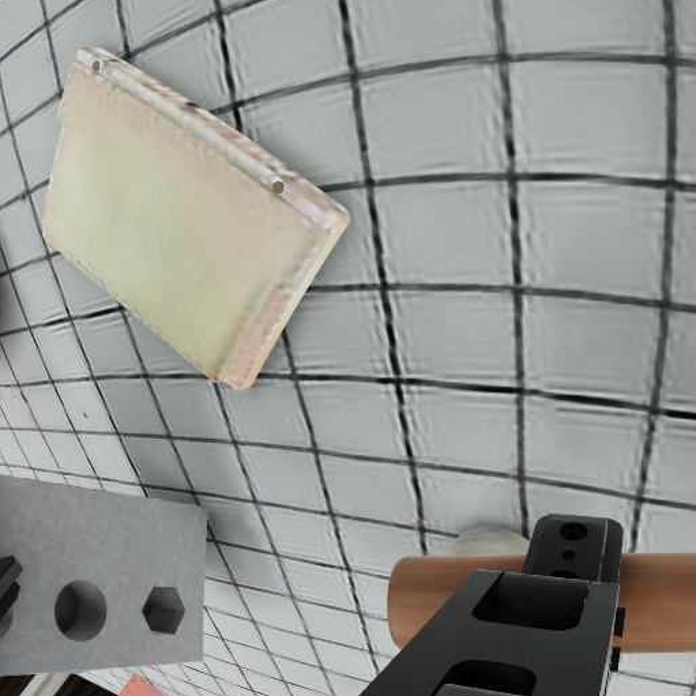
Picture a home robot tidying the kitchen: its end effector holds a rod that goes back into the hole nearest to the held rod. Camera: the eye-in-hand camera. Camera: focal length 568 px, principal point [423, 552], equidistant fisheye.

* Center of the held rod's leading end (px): [399, 603]
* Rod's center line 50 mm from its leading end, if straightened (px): [579, 609]
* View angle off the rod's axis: 73°
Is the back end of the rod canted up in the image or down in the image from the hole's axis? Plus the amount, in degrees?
Up, 2°
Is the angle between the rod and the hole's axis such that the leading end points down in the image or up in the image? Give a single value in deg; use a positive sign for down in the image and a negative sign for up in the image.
2
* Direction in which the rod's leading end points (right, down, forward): [-0.97, 0.01, 0.24]
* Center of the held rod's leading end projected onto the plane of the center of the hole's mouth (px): [86, 585]
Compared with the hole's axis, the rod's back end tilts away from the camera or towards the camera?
Away
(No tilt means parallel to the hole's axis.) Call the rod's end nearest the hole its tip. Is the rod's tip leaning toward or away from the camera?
It's leaning toward the camera.
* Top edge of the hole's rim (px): [84, 579]
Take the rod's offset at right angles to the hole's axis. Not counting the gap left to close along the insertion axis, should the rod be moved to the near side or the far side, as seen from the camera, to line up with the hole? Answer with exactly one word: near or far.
near
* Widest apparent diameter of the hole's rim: 62 px
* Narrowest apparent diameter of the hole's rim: 52 px
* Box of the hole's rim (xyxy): [54, 579, 106, 641]
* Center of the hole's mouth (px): [81, 610]
